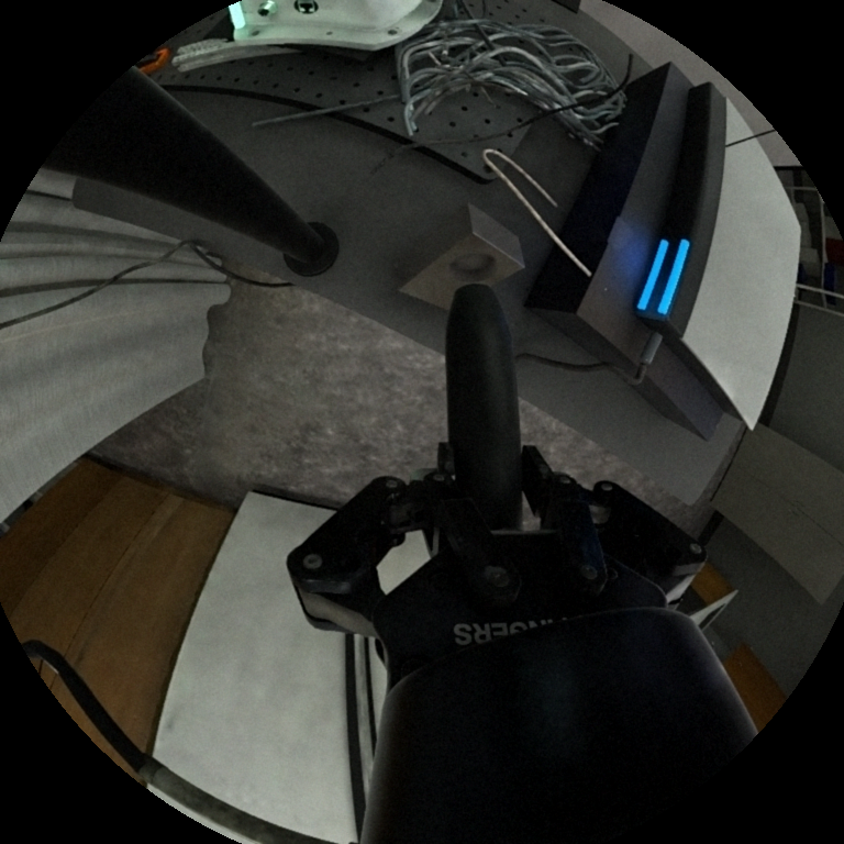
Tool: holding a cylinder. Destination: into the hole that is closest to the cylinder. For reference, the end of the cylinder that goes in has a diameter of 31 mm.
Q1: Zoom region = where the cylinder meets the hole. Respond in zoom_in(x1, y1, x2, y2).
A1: zoom_in(290, 170, 660, 540)
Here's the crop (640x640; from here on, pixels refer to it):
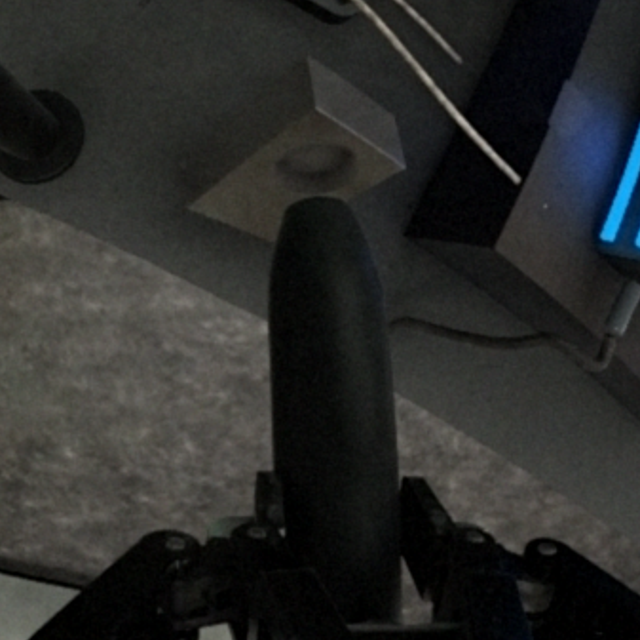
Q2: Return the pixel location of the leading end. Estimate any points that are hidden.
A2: (317, 211)
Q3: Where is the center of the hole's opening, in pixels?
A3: (315, 168)
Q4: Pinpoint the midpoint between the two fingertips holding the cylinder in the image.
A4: (335, 501)
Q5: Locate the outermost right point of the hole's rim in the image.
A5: (359, 165)
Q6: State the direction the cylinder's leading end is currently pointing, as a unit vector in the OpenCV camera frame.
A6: [-0.03, -0.99, 0.12]
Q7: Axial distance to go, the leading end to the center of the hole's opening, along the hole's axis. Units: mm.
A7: 25.2 mm
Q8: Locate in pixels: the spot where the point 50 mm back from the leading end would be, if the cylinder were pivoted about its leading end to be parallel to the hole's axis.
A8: (329, 345)
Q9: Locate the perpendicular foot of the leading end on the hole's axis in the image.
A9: (321, 222)
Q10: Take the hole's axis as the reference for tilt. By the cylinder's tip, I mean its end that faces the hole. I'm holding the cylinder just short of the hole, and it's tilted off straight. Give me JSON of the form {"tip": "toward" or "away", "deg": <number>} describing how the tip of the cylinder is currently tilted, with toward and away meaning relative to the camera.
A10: {"tip": "toward", "deg": 4}
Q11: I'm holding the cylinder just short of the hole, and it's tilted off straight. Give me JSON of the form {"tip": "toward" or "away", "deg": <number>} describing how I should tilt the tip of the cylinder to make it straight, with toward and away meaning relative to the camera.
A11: {"tip": "away", "deg": 4}
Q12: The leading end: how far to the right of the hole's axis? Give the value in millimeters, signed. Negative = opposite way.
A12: -1.0
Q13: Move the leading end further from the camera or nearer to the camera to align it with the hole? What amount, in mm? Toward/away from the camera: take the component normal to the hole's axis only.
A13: Further, 7.6 mm
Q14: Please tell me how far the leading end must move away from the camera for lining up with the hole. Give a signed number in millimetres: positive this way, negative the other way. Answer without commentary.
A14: +7.6
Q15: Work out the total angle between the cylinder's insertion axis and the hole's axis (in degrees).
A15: 4°
